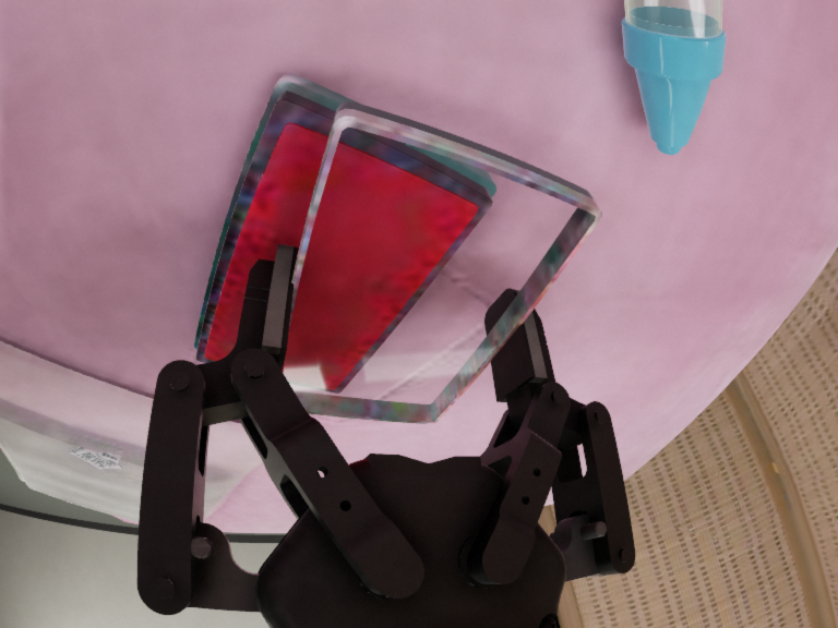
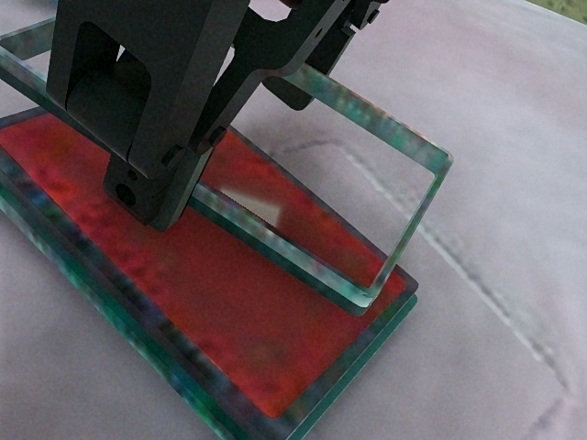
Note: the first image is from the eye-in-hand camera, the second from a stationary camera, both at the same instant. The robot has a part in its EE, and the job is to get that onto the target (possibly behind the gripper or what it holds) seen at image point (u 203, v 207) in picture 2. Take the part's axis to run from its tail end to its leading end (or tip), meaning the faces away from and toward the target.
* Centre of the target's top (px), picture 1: x=315, y=294
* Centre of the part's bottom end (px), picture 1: x=403, y=307
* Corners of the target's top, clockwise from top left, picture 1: x=275, y=97, x=502, y=199, x=341, y=396, x=193, y=362
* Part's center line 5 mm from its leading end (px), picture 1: x=405, y=319
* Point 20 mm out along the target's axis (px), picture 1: x=313, y=338
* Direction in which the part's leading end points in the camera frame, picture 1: [-0.11, -0.75, 0.65]
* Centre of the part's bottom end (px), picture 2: x=238, y=127
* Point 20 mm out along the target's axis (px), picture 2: x=216, y=159
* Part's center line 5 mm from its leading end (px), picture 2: x=242, y=115
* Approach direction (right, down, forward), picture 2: [-0.29, 0.64, 0.71]
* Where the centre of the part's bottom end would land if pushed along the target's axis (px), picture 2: x=232, y=147
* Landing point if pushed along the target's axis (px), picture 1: x=401, y=289
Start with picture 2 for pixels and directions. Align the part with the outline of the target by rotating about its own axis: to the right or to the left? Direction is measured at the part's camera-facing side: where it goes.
Left
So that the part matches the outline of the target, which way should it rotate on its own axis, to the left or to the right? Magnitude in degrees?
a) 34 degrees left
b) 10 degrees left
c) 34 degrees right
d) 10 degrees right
b
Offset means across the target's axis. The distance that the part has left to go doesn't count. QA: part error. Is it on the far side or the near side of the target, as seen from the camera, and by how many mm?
Far side, 30 mm
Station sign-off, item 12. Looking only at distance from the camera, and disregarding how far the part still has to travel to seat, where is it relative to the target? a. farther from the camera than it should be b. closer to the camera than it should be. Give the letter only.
a
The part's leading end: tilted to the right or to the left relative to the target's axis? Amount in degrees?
0 degrees
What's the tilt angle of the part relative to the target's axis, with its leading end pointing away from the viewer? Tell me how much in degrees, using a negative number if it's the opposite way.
1
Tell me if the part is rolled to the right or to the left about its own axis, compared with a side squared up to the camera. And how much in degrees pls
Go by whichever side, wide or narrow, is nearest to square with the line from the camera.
23 degrees left
